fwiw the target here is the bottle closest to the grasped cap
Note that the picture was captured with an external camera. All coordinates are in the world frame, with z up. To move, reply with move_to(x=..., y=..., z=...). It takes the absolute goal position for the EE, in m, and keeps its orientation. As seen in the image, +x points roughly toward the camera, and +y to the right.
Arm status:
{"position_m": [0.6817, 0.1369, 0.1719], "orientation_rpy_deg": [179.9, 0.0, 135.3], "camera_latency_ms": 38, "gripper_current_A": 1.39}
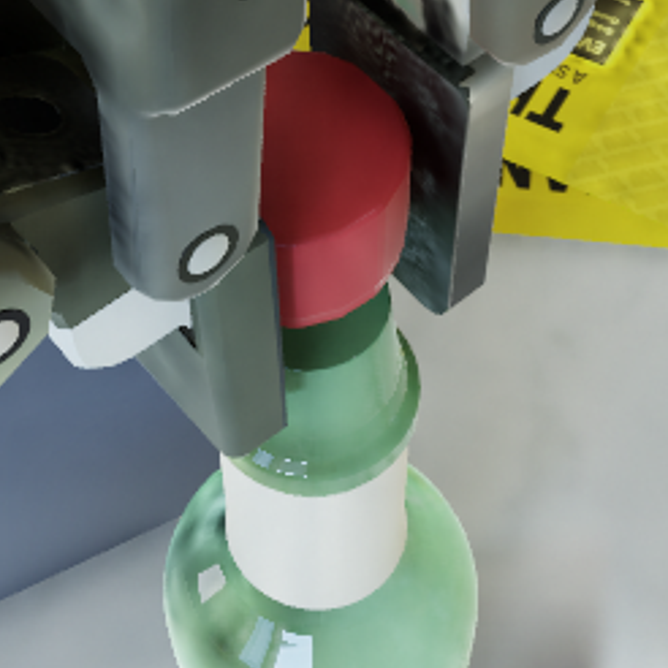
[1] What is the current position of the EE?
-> [0.6817, 0.1369, 0.1719]
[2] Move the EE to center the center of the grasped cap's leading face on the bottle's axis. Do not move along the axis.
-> move_to(x=0.6827, y=0.1384, z=0.1719)
